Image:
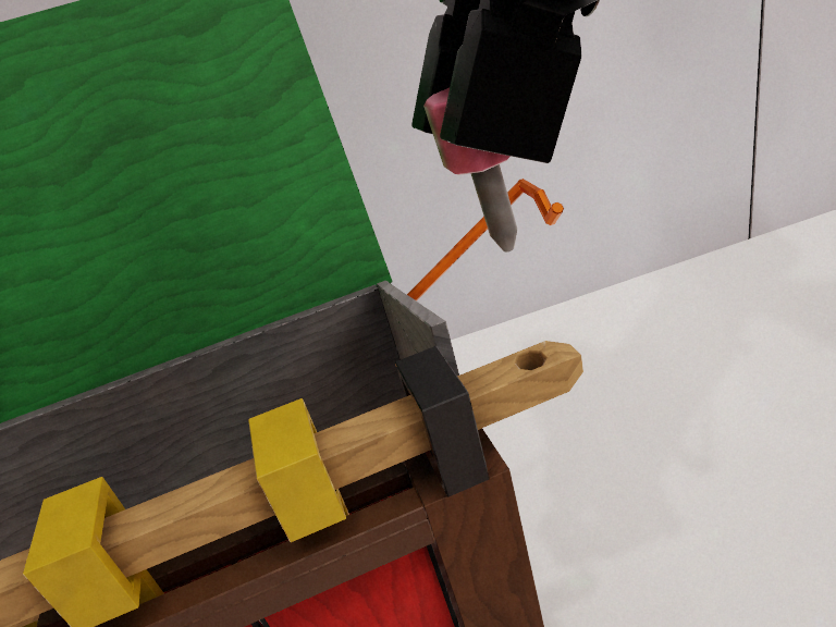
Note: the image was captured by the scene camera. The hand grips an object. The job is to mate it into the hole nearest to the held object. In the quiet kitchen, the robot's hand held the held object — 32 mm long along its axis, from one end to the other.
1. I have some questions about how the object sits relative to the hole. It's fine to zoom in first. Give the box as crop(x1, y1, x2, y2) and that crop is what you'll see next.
crop(320, 90, 680, 450)
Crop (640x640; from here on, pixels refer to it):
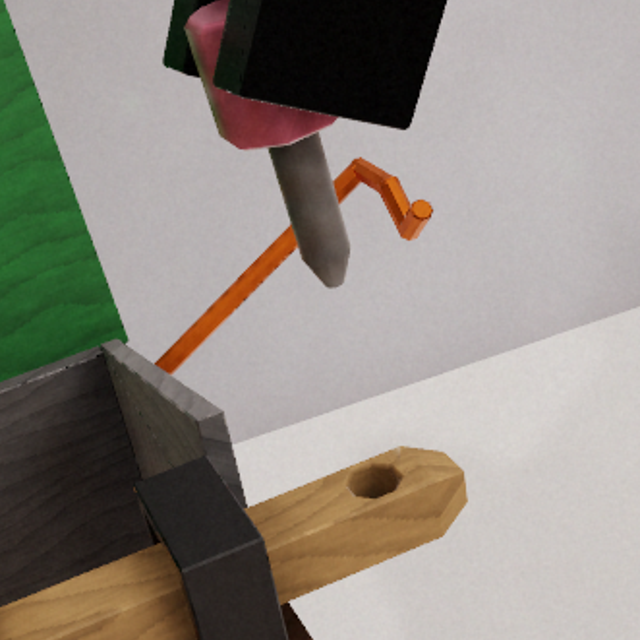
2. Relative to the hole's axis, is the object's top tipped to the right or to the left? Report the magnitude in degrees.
6° left
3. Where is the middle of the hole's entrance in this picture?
(373, 480)
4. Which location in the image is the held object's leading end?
(335, 284)
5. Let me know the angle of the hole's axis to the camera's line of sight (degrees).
52
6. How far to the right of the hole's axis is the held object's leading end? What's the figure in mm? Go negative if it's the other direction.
-0.4
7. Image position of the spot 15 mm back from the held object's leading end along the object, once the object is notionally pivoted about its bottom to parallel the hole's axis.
(313, 156)
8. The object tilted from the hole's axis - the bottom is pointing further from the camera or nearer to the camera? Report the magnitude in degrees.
0°
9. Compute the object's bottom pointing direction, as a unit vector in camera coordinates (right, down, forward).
[0.32, 0.81, 0.49]
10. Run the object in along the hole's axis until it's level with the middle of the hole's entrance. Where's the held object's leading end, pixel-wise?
(369, 478)
